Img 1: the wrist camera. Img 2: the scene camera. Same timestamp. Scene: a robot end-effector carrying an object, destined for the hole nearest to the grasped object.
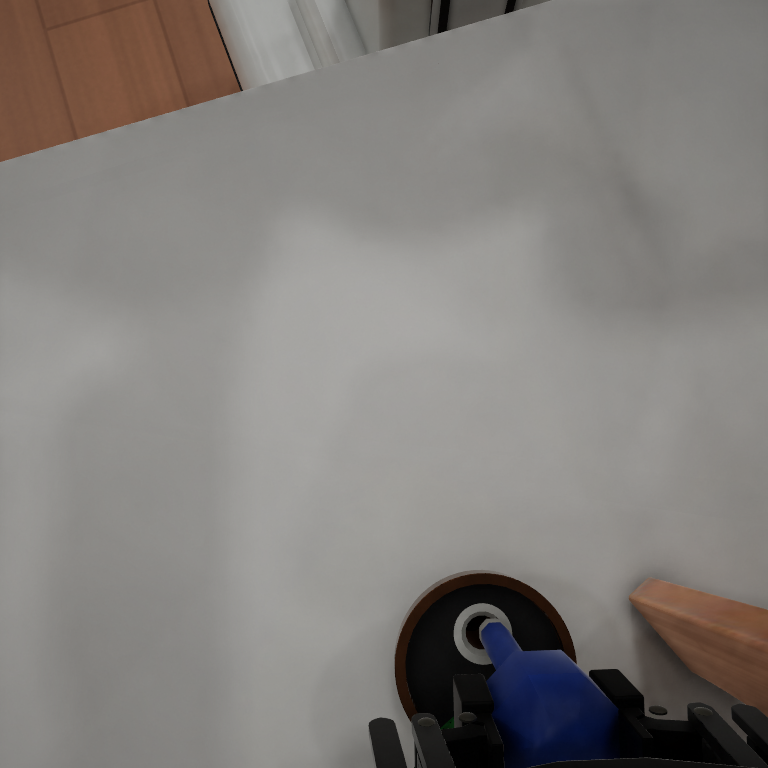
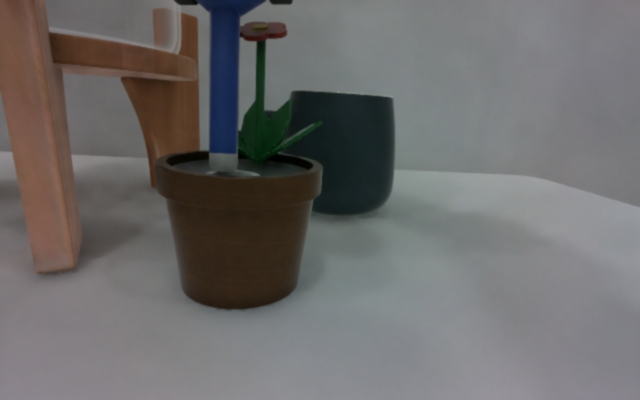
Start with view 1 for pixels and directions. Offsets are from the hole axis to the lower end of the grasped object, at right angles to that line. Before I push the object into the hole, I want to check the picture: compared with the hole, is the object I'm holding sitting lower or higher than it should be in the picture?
higher
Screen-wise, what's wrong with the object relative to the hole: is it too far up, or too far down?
It's too far up on the screen.
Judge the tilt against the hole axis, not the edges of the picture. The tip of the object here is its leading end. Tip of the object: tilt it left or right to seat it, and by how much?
Right by 2°
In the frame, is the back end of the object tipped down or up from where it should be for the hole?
down
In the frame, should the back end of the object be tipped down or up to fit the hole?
up
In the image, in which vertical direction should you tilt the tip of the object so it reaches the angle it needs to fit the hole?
Down
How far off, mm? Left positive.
-2.9 mm
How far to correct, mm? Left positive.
2.9 mm
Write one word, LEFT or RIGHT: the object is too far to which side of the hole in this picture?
RIGHT
